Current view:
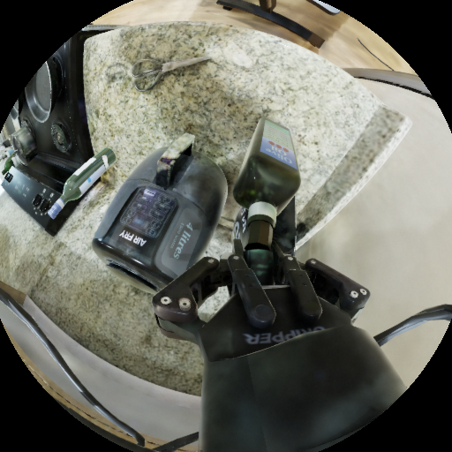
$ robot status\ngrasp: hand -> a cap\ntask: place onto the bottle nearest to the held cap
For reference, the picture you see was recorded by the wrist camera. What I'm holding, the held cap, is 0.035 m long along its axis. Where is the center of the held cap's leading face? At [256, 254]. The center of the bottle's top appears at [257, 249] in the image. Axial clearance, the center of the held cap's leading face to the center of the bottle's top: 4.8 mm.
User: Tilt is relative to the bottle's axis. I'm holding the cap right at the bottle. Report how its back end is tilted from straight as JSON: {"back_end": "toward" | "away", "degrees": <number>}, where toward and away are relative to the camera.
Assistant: {"back_end": "away", "degrees": 13.9}
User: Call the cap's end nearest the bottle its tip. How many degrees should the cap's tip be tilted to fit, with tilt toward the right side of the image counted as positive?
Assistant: 10.2°
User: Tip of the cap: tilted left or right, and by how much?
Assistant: Left by 10.2°
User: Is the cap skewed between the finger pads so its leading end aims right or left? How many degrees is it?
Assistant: 0.1 deg left
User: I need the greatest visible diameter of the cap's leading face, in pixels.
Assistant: 33
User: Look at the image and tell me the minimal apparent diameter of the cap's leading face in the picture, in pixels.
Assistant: 9
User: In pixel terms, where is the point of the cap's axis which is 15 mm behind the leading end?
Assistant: [256, 270]
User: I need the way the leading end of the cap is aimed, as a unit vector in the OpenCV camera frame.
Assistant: [0.04, -0.90, 0.44]
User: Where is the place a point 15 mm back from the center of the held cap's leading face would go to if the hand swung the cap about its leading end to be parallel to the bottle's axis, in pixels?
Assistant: [253, 268]
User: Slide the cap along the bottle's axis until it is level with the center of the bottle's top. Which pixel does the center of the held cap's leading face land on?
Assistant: [257, 250]
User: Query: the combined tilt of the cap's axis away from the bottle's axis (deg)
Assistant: 17.2
